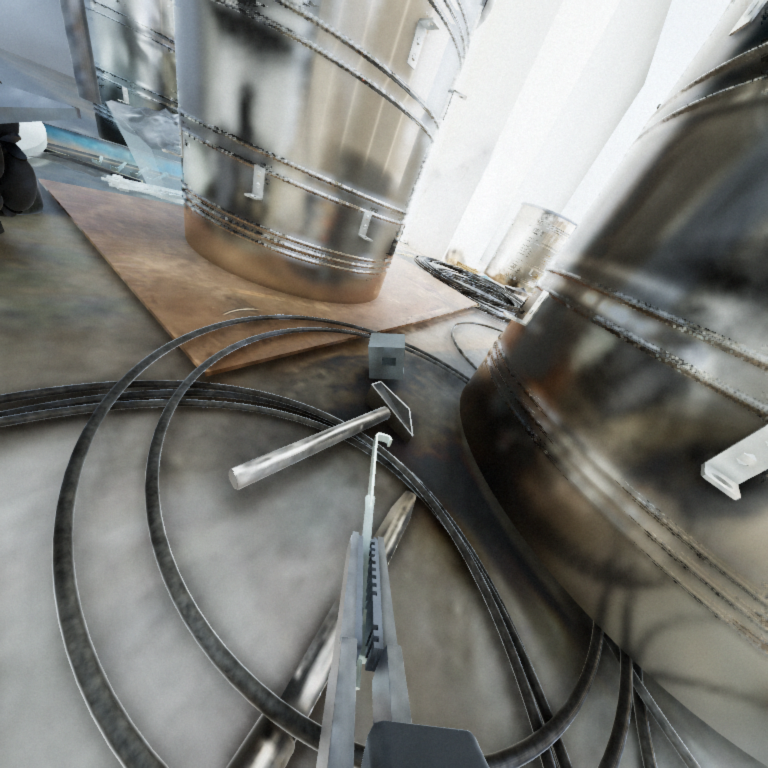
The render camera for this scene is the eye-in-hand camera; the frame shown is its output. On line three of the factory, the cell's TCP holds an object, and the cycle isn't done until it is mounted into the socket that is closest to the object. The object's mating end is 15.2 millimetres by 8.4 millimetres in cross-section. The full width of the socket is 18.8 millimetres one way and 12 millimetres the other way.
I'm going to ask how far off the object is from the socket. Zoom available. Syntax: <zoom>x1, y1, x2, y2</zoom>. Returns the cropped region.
<zoom>280, 350, 460, 530</zoom>
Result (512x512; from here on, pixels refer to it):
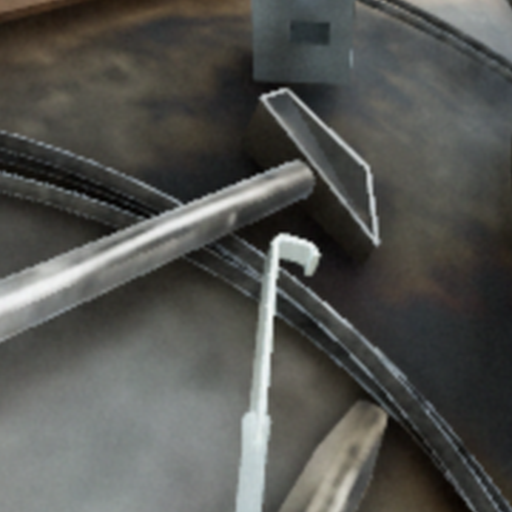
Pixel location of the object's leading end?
[292, 246]
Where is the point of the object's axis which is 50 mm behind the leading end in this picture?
[285, 380]
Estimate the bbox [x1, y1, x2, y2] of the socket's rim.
[288, 20, 330, 45]
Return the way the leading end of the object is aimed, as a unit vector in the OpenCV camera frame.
[0.03, -0.51, 0.86]
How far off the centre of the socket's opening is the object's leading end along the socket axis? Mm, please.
Can't tell exactly from this far: roughly 120 to 156 mm. A closer look would settle it.
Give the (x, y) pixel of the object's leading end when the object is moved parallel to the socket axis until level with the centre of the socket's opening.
[310, 29]
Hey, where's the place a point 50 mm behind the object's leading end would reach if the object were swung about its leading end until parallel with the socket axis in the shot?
[280, 389]
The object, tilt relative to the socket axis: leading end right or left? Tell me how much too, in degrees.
left, 1.0°
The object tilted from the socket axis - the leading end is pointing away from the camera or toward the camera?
away
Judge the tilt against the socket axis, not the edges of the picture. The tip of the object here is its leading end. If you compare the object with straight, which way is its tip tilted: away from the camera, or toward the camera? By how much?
Away from the camera, 4.3 degrees
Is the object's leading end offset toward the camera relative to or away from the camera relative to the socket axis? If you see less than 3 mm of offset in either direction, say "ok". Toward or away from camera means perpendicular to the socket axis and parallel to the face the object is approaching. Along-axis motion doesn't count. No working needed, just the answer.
ok
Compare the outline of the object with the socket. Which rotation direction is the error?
Clockwise
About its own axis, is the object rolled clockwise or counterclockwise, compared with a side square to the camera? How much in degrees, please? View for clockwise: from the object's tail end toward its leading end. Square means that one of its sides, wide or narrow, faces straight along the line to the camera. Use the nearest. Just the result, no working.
clockwise, 15.9°
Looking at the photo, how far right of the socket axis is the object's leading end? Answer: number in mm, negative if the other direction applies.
+1
